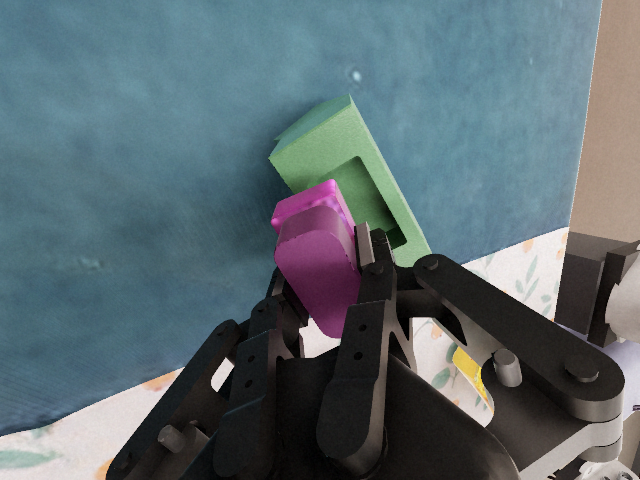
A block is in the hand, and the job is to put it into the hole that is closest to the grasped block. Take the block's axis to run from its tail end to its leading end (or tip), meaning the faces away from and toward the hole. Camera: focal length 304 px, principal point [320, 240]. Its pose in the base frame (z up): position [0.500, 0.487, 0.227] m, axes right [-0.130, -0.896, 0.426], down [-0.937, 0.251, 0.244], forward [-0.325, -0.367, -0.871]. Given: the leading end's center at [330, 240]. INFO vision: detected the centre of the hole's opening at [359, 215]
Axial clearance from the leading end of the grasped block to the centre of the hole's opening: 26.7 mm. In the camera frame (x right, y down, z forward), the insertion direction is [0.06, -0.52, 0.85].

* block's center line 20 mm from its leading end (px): [329, 262]
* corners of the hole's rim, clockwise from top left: [305, 185], [358, 154], [408, 242], [360, 264]
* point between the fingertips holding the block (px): [332, 257]
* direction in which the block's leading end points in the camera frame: [0.04, -0.53, 0.85]
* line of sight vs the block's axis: 32°
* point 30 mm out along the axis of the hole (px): [362, 241]
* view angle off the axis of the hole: 27°
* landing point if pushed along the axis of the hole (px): [331, 217]
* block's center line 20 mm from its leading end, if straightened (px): [329, 262]
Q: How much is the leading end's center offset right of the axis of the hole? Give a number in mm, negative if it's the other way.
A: -17.0
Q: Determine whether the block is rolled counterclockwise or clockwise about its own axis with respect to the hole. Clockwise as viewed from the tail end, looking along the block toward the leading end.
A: clockwise
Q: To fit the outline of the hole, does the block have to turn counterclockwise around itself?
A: yes
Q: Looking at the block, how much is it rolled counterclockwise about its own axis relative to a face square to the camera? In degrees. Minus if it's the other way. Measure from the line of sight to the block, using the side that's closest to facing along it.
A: 25
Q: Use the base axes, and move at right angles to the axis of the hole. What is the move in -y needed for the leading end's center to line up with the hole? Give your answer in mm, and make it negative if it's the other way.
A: 14.7
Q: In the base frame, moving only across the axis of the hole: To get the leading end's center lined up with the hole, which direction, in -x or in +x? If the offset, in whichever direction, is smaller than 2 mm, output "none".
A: none
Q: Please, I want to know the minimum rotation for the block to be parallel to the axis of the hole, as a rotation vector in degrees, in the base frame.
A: [-1, 0, 0]
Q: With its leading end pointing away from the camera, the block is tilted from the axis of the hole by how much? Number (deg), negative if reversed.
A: 0
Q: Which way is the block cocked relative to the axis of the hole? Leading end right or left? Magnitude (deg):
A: 1° left
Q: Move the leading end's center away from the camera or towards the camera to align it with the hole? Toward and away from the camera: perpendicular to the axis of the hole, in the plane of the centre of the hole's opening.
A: towards
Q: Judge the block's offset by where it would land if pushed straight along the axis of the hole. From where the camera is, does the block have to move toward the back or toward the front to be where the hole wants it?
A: front
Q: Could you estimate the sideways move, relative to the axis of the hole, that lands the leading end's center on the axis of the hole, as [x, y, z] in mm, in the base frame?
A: [-0.2, -14.7, 8.6]
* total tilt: 1°
